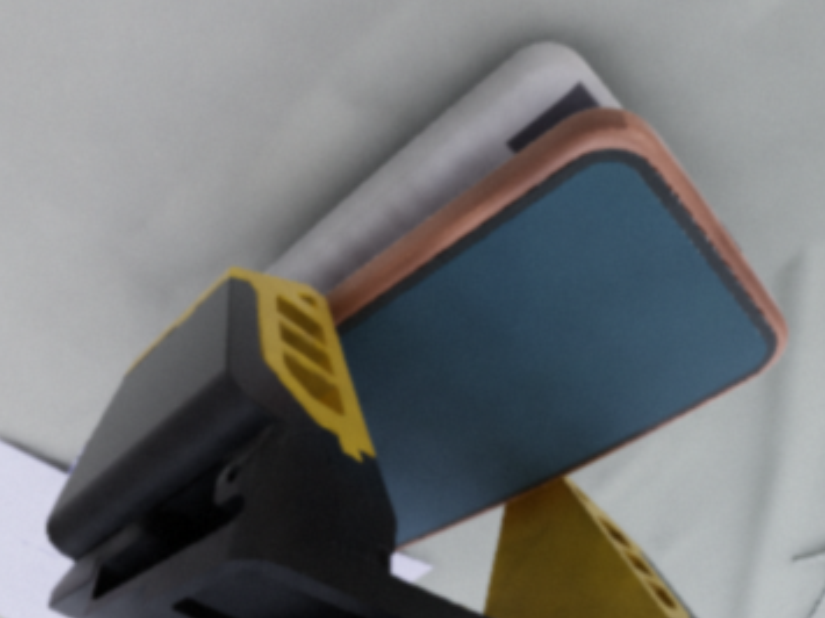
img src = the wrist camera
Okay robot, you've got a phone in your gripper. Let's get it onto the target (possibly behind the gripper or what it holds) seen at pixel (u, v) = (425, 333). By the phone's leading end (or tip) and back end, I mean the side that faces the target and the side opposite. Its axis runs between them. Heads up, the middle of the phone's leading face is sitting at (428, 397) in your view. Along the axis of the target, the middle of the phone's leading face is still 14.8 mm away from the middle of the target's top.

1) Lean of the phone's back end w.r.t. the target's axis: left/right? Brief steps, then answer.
Leading end at (428, 397)
10 mm back along its center line: (427, 429)
If it were straight, that would be at (428, 426)
The difference has a component of 1.4 px left
At about 4.23 px/mm, that's 1.4 / 4.23 = 0.3 mm
Its back end leans asin(0.3 / 10) = 2° that way, so its leading end points right
=> left
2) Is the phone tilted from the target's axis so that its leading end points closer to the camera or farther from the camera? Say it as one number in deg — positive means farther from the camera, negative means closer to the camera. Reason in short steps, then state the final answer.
If it were straight, the phone would be seen about 43° from end-on
It's seen about 50° from end-on
Its back end leans 50 - 43 = 7° farther from the camera, so its leading end points closer to the camera
=> -7
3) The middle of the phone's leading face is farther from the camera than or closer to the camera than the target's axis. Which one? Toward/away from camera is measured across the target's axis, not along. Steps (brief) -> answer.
Leading end at (428, 397), target at (425, 333)
Gap along the axis ≈ 14.8 mm
Pushed straight on, it lands at (427, 358)
Its miss has a component of 25.6 px farther from the camera
Scale that way ≈ 2.99 px/mm
Offset = 25.6 / 2.99 = 8.6 mm
=> farther
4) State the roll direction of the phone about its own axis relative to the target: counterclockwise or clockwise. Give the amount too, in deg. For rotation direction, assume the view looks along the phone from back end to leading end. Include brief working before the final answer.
Across its leading end, its midline runs from (238, 504) to (719, 219)
Matched to the target, that would run from (239, 504) to (718, 218)
So it's rolled about 0°
=> 0°
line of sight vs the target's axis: 38°
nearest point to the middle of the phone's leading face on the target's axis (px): (425, 371)
